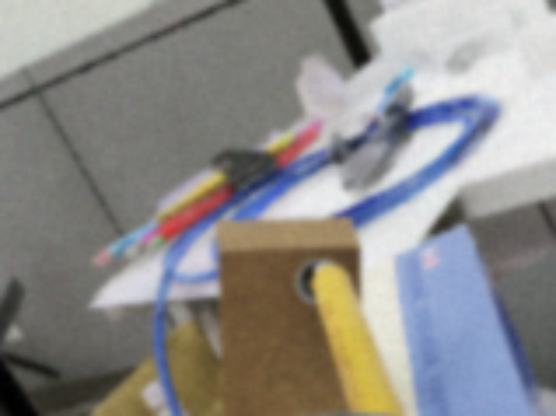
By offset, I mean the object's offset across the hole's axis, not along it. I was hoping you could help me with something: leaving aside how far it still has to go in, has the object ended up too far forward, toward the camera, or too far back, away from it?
forward
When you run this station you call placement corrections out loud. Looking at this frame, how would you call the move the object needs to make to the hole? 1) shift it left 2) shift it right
1
